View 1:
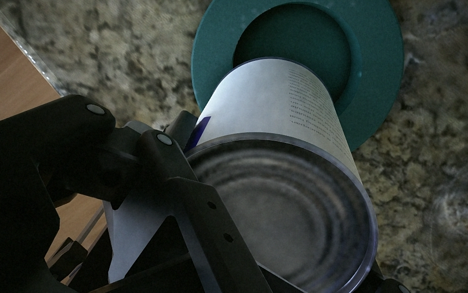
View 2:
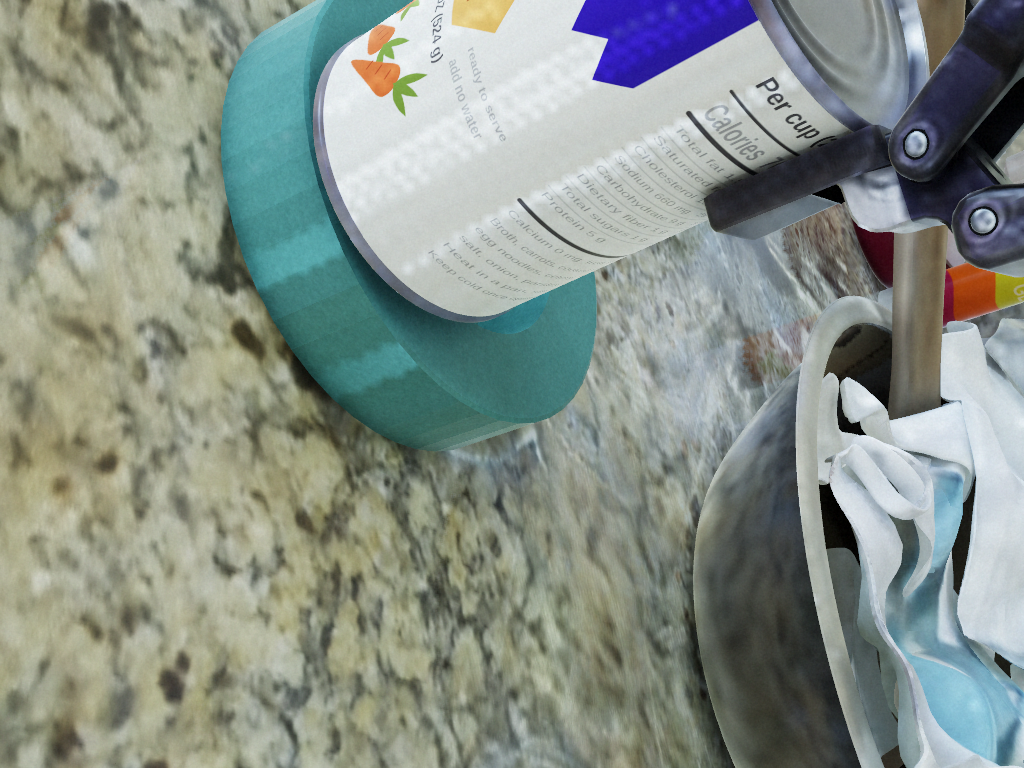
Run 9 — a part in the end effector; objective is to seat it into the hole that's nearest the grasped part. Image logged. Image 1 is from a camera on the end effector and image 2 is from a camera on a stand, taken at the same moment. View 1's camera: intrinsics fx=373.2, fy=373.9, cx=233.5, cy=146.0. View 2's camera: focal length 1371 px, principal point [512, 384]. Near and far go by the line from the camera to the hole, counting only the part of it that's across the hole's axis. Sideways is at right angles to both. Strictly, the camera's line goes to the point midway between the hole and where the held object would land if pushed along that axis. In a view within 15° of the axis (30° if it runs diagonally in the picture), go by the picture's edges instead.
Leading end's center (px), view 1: [270, 120]
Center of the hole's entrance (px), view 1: [296, 71]
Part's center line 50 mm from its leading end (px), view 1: [266, 157]
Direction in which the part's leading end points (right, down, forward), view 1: [0.12, -0.42, 0.90]
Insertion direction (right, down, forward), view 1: [0.04, -0.32, 0.95]
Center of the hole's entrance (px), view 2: [470, 196]
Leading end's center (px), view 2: [432, 177]
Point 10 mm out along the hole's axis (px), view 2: [500, 182]
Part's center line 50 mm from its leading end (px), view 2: [588, 90]
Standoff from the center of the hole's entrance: 9.8 mm
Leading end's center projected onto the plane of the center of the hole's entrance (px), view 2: [401, 191]
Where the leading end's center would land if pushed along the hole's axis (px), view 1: [269, 116]
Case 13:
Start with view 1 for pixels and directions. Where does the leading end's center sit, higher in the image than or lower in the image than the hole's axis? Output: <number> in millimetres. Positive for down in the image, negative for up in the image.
27.5
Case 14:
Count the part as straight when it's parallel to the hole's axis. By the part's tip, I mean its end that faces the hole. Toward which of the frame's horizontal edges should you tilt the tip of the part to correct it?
Toward the bottom edge
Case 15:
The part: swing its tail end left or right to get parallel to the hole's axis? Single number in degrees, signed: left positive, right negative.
-4.6
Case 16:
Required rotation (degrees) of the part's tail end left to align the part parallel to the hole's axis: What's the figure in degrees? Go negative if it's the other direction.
-4.6
